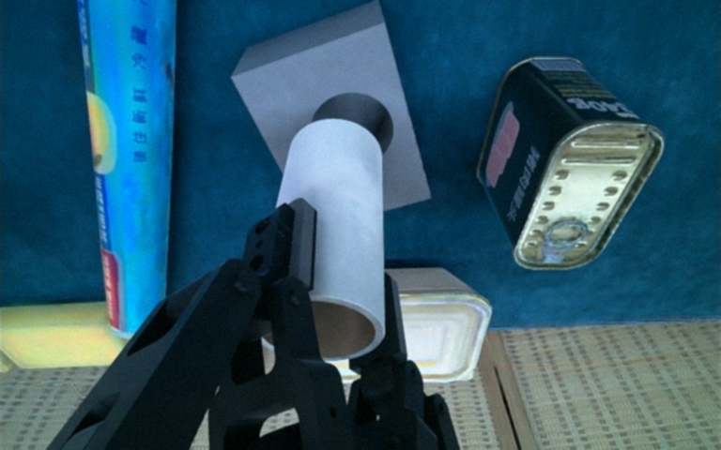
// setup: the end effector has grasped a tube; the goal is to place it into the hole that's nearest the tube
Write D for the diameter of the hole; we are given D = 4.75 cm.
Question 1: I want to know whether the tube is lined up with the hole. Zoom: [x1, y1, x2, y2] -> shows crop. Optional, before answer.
[100, 20, 490, 410]
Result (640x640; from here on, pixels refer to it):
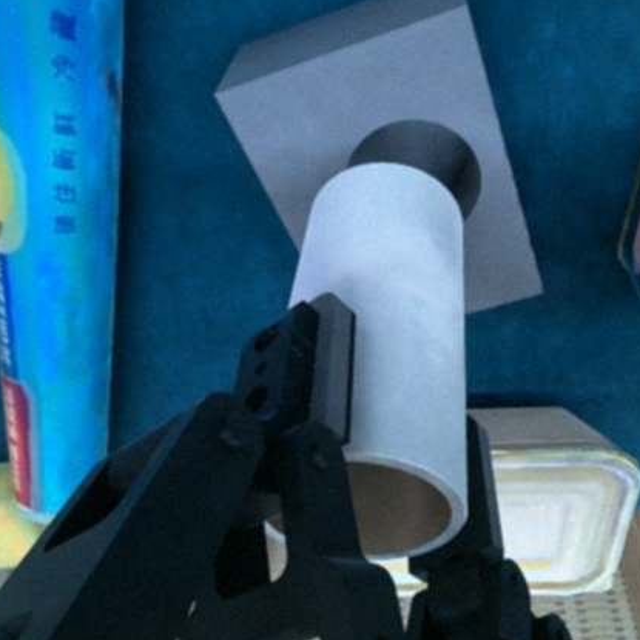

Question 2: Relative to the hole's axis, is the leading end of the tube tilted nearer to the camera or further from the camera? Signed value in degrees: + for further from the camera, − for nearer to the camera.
-7

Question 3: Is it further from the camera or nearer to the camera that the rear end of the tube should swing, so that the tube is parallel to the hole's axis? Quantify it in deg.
Nearer, 7°

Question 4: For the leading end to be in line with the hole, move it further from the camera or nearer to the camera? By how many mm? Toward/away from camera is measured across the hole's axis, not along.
Further, 3 mm

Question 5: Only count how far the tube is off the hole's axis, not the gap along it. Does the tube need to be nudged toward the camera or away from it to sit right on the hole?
Away from it

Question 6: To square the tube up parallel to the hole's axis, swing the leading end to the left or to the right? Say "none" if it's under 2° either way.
Left

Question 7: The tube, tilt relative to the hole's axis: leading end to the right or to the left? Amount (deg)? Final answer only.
Right, 3°

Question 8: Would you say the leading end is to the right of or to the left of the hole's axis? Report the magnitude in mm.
Left, 9 mm
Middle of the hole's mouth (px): [413, 185]
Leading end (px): [386, 227]
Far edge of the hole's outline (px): [412, 243]
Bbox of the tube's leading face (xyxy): [310, 163, 461, 283]
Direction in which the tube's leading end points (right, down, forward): [0.03, -0.73, 0.68]
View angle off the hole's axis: 28°
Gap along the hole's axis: 33 mm
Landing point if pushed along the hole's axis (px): [387, 177]
